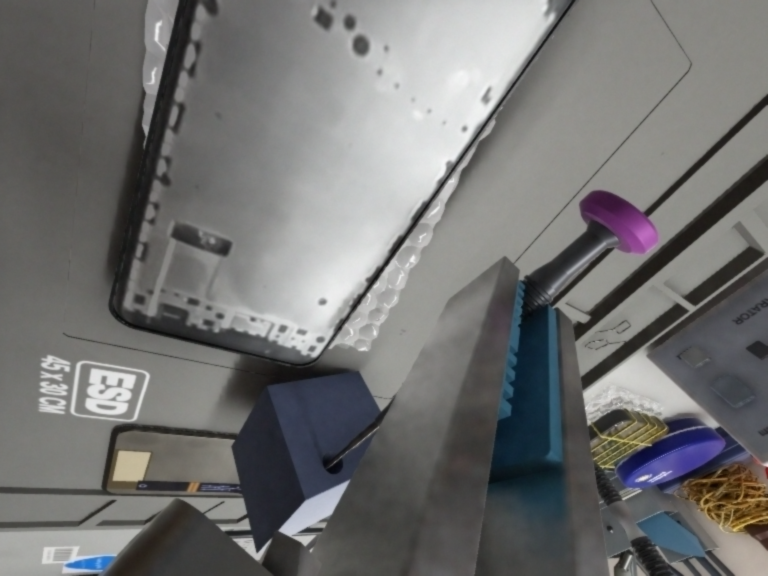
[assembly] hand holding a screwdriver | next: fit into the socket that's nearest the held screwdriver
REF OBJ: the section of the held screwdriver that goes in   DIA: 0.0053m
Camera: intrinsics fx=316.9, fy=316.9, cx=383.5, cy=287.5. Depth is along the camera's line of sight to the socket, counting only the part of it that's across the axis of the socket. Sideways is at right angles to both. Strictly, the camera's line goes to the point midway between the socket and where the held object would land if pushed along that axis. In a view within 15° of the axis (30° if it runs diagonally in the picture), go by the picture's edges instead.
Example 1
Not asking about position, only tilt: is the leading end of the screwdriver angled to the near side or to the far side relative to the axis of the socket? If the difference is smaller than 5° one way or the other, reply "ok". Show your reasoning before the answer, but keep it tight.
Leading end at (325, 467)
50 mm back along its center line: (420, 387)
If it were straight, that would be at (396, 386)
The difference has a component of 18.5 px to the far side
At about 2.01 px/mm, that's 18.5 / 2.01 = 9.2 mm
Its rear end leans asin(9.2 / 50) = 11° that way, so its leading end points to the near side
=> near side
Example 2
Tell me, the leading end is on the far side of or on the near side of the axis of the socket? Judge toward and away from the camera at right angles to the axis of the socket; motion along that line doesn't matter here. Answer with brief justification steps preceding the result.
Leading end at (325, 467), socket at (332, 462)
Gap along the axis ≈ 0.3 mm
Pushed straight in, it lands at (324, 468)
Its miss has a component of 10.0 px to the near side
Scale that way ≈ 2.48 px/mm
Offset = 10.0 / 2.48 = 4.0 mm
=> near side
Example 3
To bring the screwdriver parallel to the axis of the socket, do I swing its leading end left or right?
right
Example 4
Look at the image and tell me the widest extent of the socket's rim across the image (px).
24
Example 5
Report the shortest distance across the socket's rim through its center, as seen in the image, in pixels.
20
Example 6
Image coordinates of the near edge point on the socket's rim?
(325, 470)
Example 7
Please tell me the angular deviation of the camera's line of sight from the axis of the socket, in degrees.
36
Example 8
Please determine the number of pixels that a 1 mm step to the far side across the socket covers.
2.4
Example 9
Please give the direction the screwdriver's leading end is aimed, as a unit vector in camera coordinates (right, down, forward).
[-0.66, 0.68, 0.30]
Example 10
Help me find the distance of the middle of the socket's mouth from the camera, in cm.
13.8 cm
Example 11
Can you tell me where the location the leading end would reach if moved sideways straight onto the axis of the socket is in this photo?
(333, 462)
